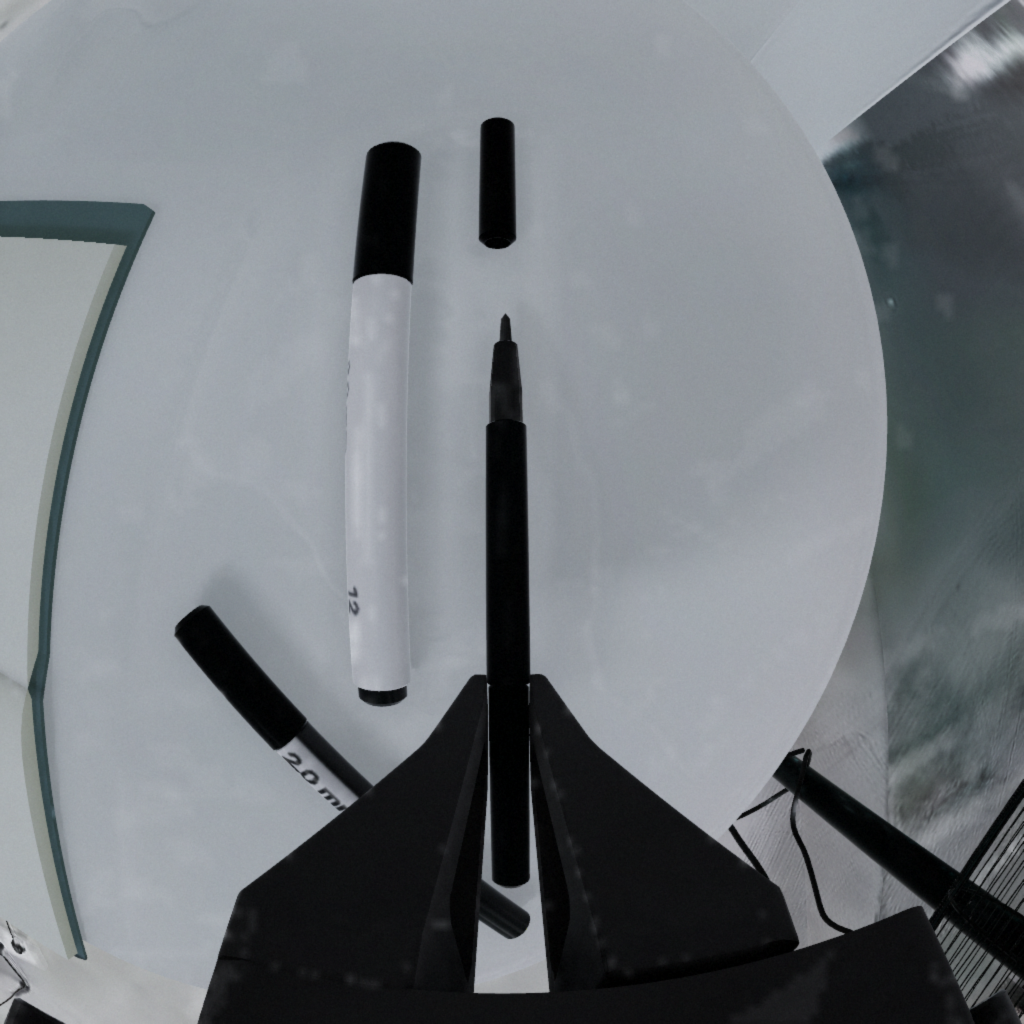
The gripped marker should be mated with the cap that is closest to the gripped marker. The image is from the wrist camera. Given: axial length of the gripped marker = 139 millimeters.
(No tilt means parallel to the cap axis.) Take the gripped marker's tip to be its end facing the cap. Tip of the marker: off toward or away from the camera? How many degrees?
Away, 14°
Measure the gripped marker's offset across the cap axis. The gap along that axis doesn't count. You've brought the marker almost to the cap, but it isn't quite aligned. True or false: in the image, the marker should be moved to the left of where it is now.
True
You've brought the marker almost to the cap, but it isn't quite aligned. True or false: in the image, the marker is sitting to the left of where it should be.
False
